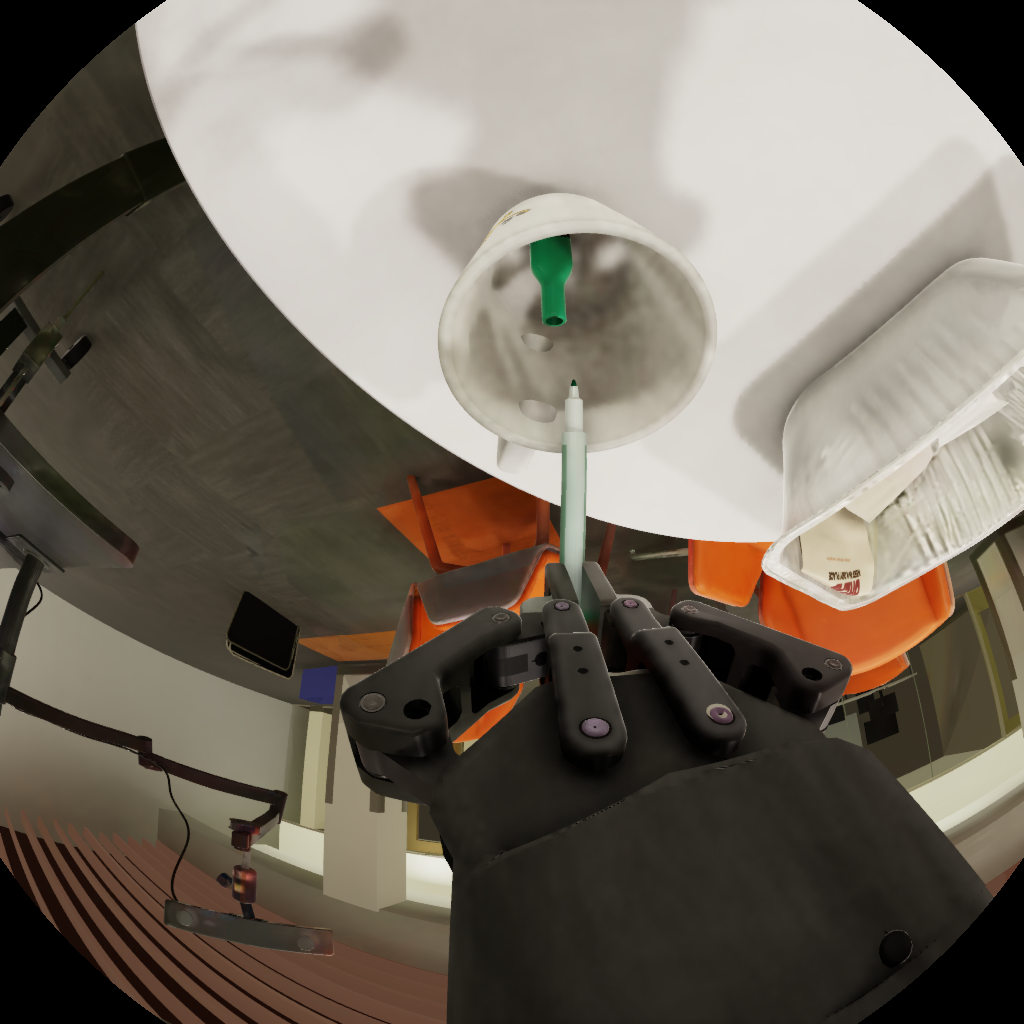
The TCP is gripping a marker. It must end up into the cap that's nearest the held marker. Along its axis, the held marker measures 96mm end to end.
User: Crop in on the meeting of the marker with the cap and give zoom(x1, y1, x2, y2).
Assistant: zoom(490, 270, 660, 440)
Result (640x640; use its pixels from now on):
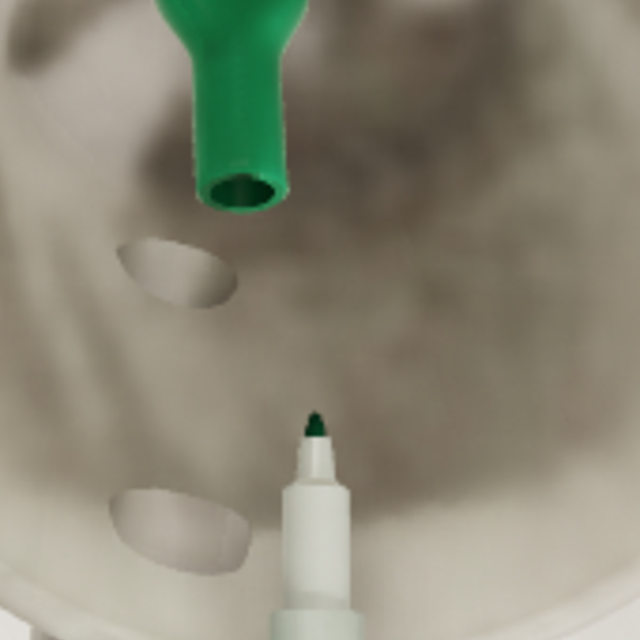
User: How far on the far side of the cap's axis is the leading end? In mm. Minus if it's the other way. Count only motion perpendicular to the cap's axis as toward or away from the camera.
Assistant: -0.6
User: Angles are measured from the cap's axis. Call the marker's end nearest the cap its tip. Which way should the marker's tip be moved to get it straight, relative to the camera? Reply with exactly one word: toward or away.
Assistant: away
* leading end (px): [315, 412]
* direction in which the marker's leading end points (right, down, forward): [0.01, -1.00, -0.10]
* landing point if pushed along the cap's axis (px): [303, 188]
